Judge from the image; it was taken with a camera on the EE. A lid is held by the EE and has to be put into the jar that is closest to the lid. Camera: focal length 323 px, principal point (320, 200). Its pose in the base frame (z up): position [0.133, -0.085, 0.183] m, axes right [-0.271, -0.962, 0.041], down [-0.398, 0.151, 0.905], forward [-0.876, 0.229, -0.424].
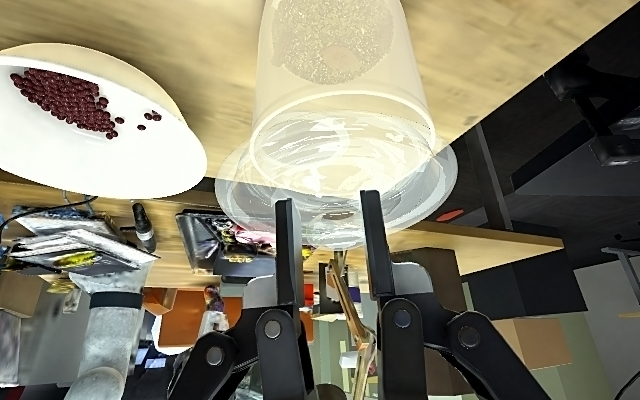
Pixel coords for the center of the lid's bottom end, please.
(333, 174)

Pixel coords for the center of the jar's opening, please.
(341, 156)

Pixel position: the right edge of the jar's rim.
(429, 149)

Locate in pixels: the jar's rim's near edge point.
(338, 94)

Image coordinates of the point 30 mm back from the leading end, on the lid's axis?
(340, 241)

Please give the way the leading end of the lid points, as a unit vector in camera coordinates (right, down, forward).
[-0.06, -0.87, 0.48]

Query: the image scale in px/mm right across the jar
2.0

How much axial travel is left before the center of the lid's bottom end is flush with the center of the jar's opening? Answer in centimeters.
1.94 cm

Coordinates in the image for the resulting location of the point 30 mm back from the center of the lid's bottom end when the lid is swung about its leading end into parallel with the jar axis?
(338, 243)

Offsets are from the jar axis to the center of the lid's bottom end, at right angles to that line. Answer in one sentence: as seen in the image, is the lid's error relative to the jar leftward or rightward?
Its error is leftward.

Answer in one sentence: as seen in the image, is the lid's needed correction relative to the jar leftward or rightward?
Its needed correction is rightward.

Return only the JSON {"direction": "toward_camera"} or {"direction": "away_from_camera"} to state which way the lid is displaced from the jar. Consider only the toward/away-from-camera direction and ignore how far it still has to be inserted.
{"direction": "toward_camera"}

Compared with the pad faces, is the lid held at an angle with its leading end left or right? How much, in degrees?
0°

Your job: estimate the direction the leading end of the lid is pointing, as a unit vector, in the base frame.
[-0.06, 0.04, -1.00]

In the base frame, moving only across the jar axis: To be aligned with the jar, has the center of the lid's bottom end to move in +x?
no

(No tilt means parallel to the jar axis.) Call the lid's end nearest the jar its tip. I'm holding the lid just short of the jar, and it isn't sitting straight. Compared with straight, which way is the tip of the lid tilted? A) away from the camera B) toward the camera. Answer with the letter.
A

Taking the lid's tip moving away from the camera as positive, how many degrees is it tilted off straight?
4°

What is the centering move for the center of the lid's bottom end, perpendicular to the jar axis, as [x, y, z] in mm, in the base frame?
[-18.1, -0.8, 0.0]
